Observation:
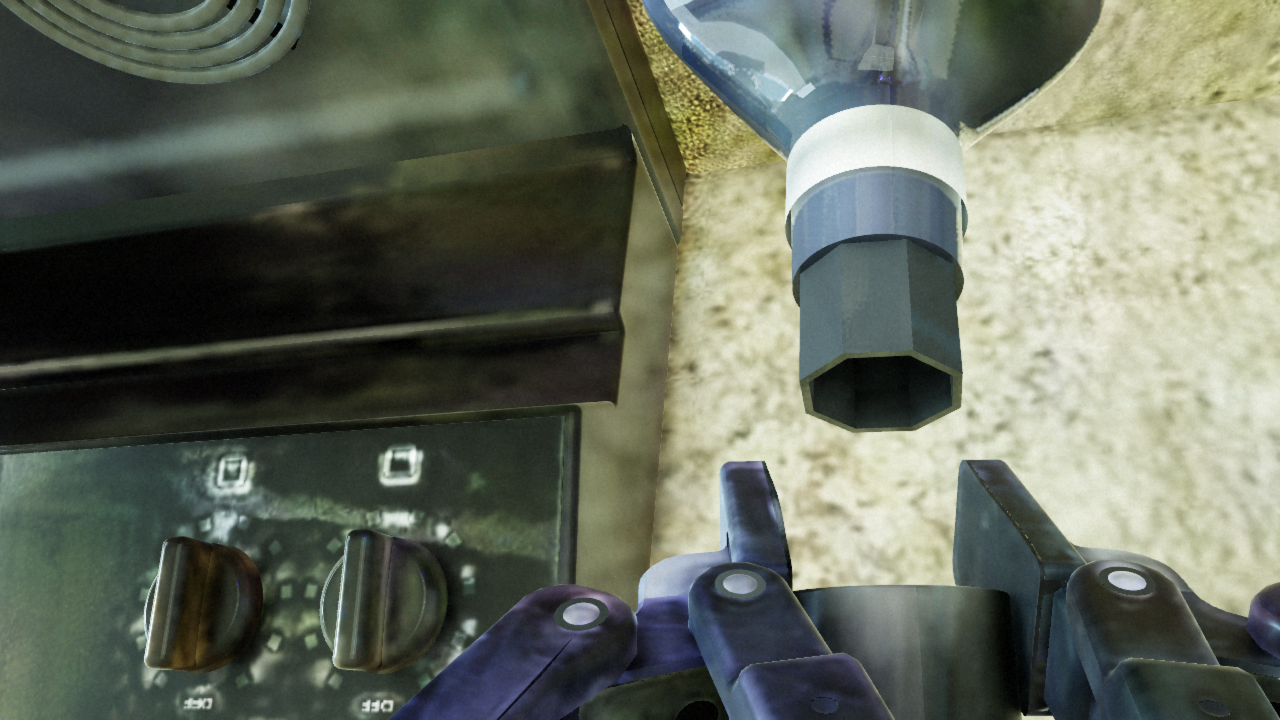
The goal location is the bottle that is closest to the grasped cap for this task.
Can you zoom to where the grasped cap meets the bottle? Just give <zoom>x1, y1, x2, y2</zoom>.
<zoom>560, 120, 1160, 720</zoom>
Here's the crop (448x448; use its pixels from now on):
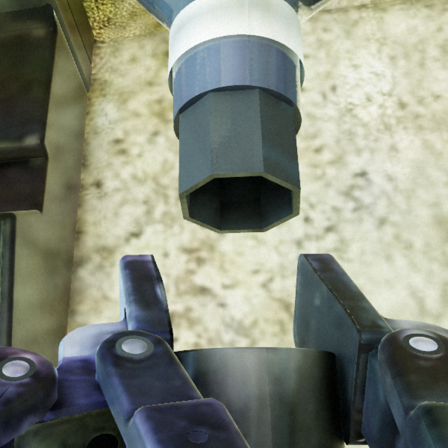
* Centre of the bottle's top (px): (239,204)
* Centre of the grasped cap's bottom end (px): (245,355)
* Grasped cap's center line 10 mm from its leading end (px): (249,411)
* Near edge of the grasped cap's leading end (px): (246,346)
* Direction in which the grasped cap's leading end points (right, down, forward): [0.01, -0.95, 0.31]
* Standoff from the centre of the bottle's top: 34.9 mm
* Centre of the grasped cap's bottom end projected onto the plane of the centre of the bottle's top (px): (239,196)
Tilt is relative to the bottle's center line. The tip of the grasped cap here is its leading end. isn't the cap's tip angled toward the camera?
yes
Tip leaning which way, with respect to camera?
Toward the camera.
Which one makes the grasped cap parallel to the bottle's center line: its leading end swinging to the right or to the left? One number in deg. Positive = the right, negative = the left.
1
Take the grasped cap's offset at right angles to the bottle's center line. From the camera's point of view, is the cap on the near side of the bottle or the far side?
The near side.
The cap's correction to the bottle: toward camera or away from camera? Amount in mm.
Away from camera, 3.3 mm.
